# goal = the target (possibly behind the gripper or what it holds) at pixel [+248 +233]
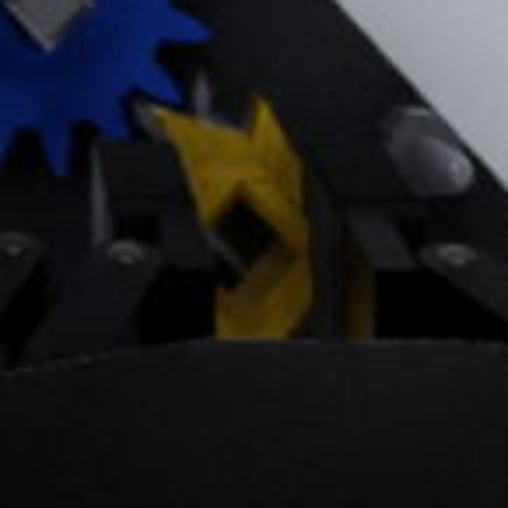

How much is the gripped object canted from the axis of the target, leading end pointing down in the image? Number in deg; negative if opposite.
0

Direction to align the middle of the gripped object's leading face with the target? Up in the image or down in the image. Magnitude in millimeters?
down, 0.4 mm

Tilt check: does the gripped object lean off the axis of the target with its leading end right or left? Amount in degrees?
0°
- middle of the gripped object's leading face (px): [224, 232]

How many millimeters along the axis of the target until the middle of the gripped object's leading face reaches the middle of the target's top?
Unclear when looking along the axis: probably 0 to 13 mm. A side view would settle it.
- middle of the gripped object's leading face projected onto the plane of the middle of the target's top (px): [221, 228]
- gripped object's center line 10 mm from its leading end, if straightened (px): [238, 252]
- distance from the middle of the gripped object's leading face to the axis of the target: 3.1 mm
